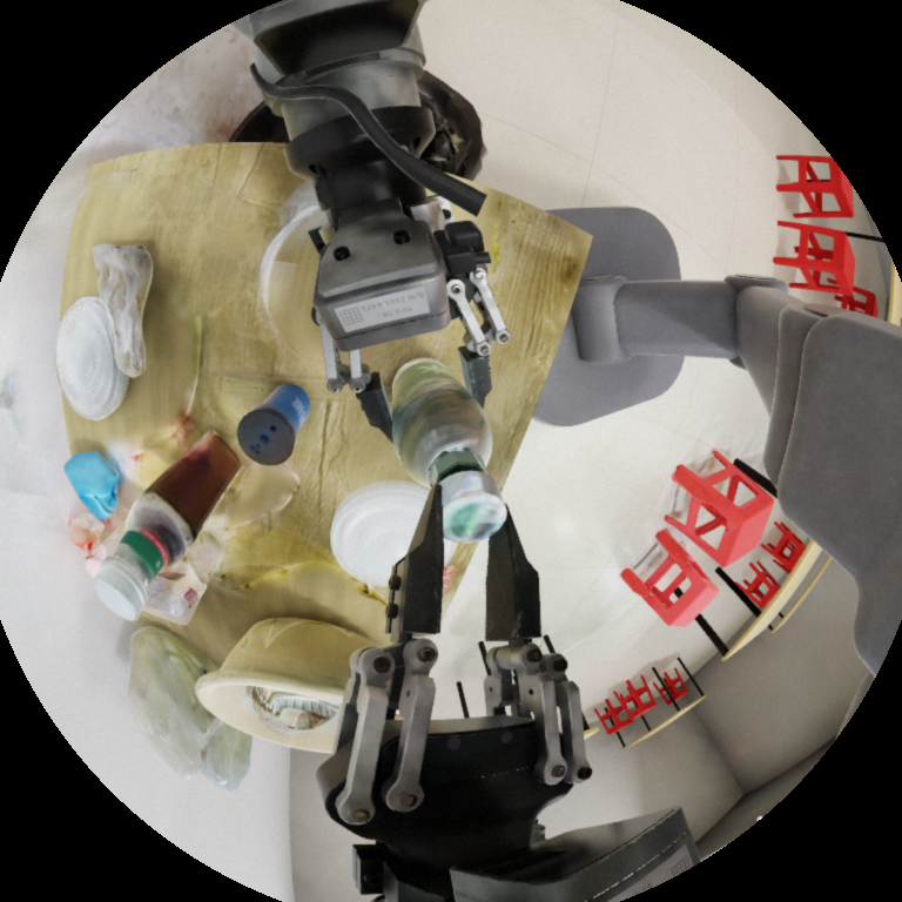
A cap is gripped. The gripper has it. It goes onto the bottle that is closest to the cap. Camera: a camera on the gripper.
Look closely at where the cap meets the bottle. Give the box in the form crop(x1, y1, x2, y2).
crop(410, 440, 530, 560)
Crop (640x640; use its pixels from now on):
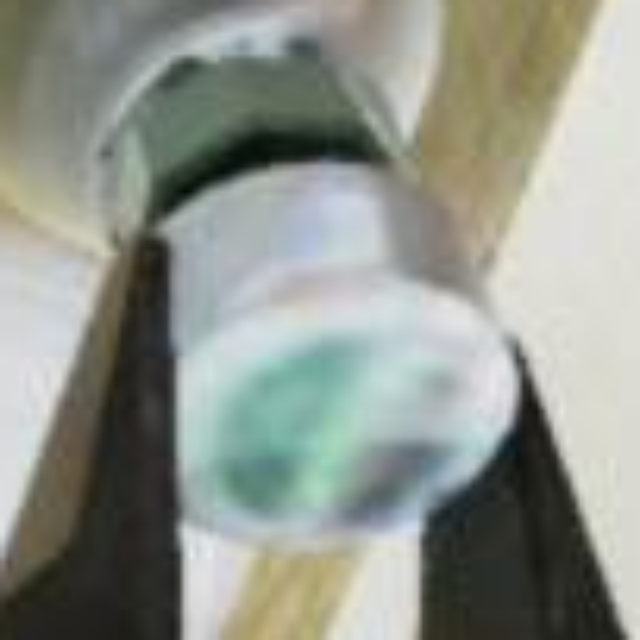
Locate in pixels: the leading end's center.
(300, 301)
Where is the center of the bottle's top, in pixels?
(280, 246)
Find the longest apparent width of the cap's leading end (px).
368 px
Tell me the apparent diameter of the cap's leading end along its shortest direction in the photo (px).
264 px
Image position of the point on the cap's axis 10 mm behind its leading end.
(318, 391)
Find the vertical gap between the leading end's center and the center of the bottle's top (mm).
4 mm
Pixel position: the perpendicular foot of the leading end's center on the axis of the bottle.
(290, 271)
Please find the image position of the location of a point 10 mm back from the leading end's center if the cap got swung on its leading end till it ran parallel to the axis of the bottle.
(328, 373)
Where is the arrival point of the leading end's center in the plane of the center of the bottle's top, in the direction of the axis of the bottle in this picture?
(289, 275)
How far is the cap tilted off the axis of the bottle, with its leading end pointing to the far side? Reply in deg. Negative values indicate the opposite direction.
-9
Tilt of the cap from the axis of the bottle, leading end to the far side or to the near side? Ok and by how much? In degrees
near side, 9°
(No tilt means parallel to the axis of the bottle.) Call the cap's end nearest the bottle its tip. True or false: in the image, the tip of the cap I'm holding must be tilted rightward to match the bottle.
False
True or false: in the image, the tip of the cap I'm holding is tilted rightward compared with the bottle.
True
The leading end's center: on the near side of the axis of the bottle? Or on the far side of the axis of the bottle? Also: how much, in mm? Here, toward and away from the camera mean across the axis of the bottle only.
far side, 3 mm
